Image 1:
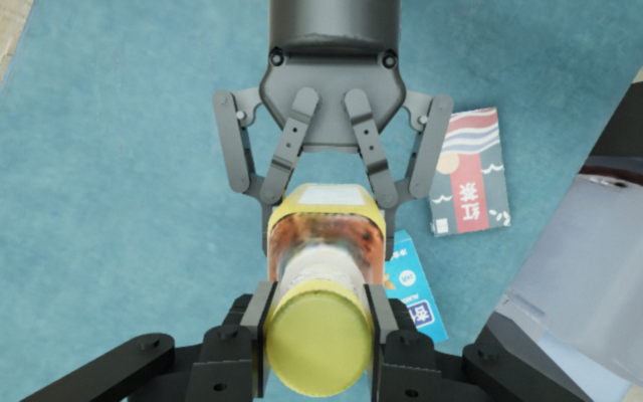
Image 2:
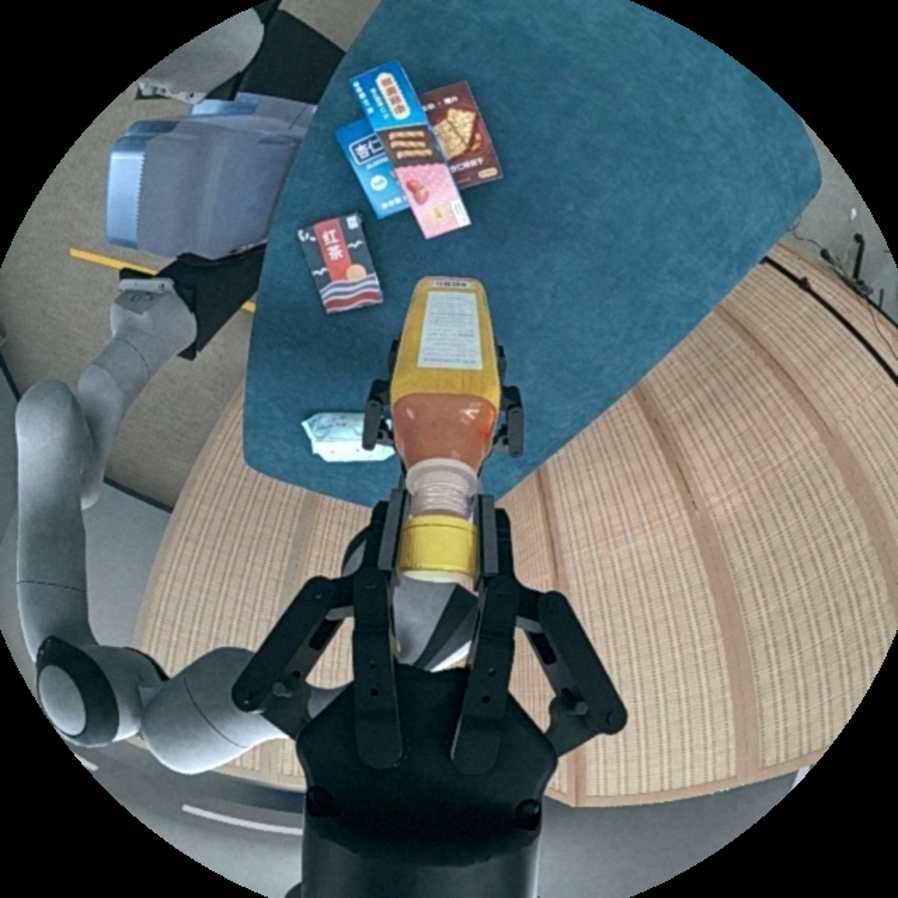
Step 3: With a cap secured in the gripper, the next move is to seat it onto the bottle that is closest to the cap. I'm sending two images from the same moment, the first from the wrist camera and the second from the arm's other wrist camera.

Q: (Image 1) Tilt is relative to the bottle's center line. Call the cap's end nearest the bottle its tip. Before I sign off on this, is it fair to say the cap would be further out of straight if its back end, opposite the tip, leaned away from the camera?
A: No
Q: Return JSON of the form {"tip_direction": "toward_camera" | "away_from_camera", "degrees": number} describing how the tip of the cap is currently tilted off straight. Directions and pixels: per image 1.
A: {"tip_direction": "away_from_camera", "degrees": 7.7}
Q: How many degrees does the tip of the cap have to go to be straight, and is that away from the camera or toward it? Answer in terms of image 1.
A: 7.7°, toward the camera
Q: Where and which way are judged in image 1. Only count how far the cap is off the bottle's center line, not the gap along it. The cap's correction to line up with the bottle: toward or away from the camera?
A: Toward
